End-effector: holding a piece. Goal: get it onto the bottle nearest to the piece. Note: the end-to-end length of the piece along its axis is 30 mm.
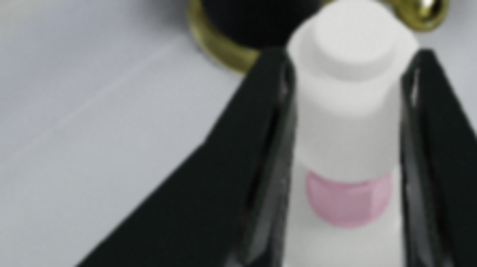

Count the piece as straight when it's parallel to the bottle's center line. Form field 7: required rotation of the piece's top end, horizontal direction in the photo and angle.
Left, 2°

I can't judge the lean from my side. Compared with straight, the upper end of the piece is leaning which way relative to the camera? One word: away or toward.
away

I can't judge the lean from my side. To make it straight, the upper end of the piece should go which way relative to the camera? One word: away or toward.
toward

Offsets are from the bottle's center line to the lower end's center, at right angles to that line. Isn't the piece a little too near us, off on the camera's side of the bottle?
Yes

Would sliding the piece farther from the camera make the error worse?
No
